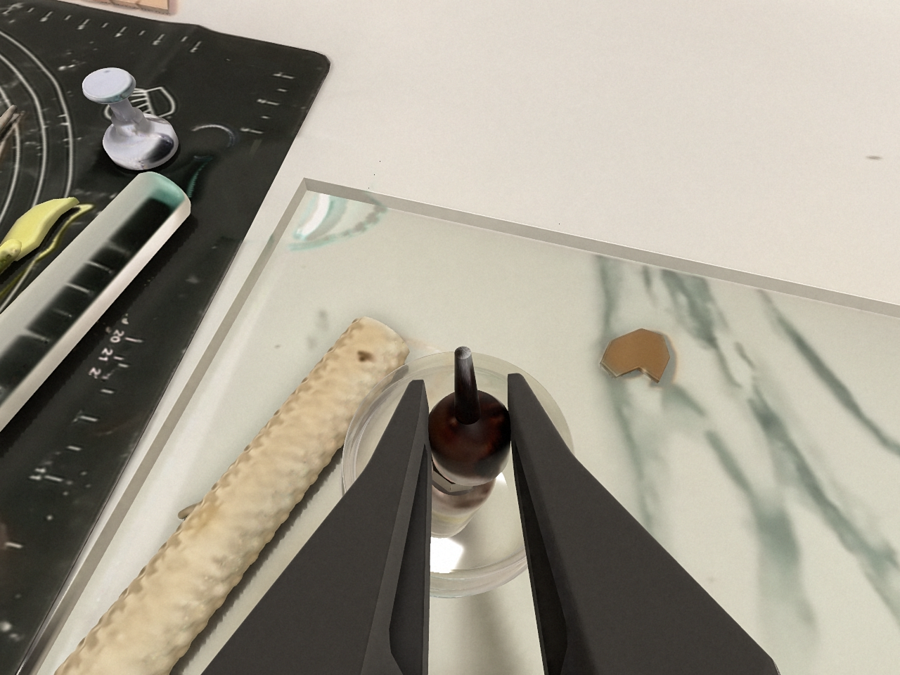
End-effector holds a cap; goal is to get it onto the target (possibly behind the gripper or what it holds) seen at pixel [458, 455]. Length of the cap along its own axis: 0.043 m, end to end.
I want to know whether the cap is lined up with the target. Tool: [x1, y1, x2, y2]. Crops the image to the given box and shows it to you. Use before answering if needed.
[370, 340, 560, 530]
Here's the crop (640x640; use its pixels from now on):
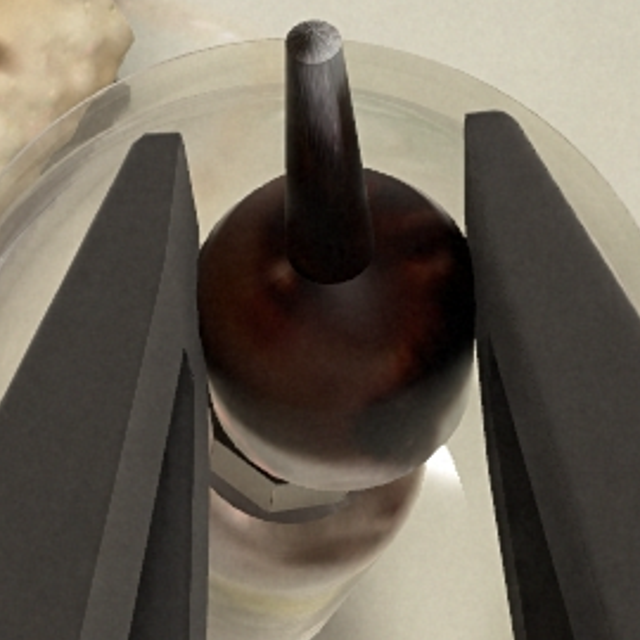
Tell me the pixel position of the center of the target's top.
[300, 386]
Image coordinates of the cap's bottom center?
[341, 373]
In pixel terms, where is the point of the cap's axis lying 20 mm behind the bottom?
[329, 238]
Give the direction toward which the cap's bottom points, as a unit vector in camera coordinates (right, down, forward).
[0.07, 0.63, 0.77]
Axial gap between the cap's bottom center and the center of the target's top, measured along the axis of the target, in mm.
4.4 mm
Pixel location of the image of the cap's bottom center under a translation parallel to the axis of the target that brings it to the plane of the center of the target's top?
[335, 389]
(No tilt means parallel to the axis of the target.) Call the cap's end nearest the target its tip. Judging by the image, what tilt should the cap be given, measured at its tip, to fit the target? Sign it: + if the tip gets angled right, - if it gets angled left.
-11°
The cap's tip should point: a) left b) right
a
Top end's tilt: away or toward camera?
away
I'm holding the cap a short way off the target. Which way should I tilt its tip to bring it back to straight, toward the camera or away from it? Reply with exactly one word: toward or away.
away
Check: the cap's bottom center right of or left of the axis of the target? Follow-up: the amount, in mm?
2.7 mm right
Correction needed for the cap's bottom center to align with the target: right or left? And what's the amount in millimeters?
2.7 mm left
